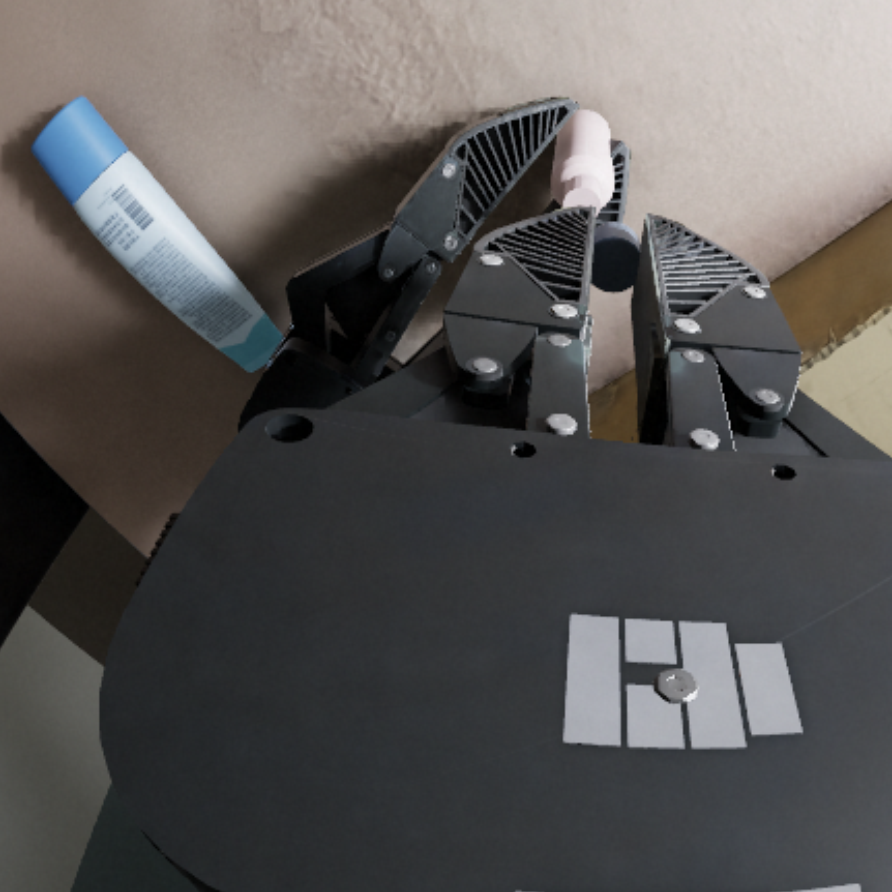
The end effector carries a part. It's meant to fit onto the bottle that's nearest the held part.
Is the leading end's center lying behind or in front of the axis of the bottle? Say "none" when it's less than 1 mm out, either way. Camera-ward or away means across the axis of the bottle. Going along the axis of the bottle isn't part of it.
Behind
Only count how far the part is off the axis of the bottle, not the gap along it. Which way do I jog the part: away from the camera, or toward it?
toward
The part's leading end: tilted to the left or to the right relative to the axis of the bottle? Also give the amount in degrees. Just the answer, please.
Right, 1°
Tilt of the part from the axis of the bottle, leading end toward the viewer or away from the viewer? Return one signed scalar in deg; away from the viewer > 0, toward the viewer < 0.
+7
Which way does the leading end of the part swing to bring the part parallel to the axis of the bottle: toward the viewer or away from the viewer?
Toward
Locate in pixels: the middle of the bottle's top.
(582,205)
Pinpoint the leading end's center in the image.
(612,247)
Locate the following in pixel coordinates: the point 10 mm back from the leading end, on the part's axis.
(613,260)
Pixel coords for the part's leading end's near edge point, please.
(612,220)
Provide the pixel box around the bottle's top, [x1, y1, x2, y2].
[563, 187, 600, 222]
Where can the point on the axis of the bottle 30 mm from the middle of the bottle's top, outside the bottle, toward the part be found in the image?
(580,249)
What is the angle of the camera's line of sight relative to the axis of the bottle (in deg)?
23°
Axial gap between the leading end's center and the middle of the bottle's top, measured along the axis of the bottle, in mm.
26 mm
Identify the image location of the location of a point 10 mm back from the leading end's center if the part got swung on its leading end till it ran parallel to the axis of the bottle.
(613,264)
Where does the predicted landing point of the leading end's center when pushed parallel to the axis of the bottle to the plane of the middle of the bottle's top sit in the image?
(610,209)
